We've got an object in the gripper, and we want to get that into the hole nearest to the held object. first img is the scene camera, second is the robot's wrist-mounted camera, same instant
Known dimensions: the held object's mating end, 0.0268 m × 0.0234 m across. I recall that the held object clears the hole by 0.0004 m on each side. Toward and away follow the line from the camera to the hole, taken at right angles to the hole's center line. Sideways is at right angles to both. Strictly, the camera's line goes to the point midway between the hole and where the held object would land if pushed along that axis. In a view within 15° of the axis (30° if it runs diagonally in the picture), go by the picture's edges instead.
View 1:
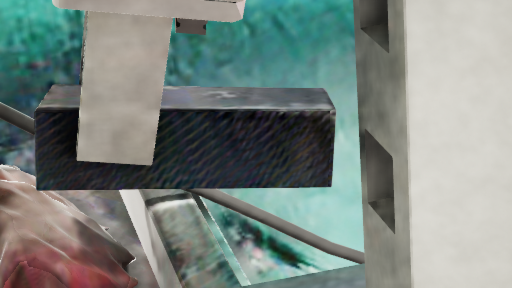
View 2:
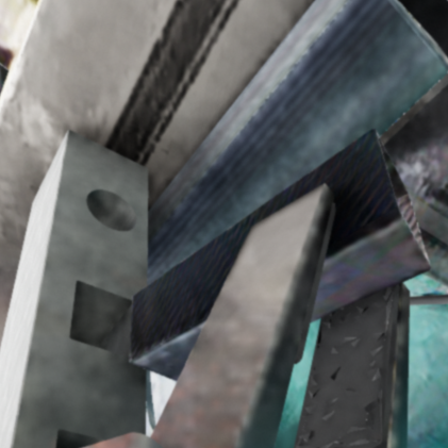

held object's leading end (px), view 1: [329, 137]
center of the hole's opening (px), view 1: [379, 180]
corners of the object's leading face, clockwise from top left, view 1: [327, 87], [336, 109], [332, 188], [323, 163]
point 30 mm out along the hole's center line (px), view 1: [291, 199]
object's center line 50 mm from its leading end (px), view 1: [175, 136]
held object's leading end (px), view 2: [153, 339]
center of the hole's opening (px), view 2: [104, 318]
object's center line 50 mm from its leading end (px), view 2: [267, 275]
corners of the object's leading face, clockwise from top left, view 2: [131, 295], [176, 318], [175, 383], [127, 363]
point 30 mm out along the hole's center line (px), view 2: [143, 267]
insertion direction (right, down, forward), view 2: [-0.52, 0.55, 0.66]
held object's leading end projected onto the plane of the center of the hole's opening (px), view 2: [138, 355]
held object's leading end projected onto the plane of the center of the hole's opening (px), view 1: [362, 131]
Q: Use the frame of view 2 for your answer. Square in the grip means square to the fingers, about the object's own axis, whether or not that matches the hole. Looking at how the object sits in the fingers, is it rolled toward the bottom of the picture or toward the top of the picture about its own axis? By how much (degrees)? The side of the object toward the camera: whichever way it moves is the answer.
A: down, 21 degrees
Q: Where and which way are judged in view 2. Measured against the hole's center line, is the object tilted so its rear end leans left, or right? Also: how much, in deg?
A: right, 14 degrees
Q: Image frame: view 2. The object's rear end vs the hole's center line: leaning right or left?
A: right
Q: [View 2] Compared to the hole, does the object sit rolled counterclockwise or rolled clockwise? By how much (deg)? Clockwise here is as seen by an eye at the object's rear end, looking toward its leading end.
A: counterclockwise, 3 degrees
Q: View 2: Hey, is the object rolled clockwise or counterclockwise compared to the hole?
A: counterclockwise
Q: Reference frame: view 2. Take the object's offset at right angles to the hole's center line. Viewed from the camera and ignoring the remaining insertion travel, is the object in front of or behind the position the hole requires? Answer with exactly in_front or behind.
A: in_front
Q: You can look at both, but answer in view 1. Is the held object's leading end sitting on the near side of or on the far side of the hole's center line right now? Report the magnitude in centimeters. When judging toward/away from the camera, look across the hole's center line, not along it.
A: far side, 0.7 cm
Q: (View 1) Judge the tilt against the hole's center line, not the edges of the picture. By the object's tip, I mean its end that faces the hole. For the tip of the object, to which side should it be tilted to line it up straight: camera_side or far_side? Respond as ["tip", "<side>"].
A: ["tip", "far_side"]
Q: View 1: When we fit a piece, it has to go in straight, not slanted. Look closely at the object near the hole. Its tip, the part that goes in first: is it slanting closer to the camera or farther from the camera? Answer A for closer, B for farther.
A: A
